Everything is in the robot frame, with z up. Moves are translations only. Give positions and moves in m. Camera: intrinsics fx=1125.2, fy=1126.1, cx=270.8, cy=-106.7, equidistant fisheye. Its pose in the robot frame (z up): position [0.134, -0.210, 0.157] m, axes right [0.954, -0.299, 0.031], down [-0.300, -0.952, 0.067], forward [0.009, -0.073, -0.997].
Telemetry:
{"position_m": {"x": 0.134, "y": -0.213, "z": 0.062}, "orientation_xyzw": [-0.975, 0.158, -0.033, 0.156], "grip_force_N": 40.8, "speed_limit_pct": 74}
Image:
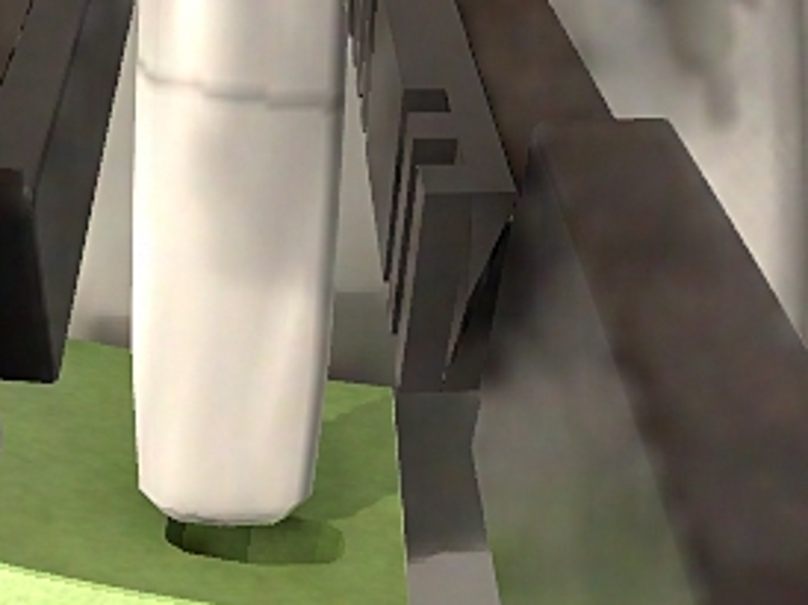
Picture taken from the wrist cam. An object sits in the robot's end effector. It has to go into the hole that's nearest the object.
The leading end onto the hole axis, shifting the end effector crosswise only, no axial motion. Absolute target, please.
{"x": 0.137, "y": -0.215, "z": 0.064}
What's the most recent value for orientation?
[-0.975, 0.158, -0.033, 0.156]
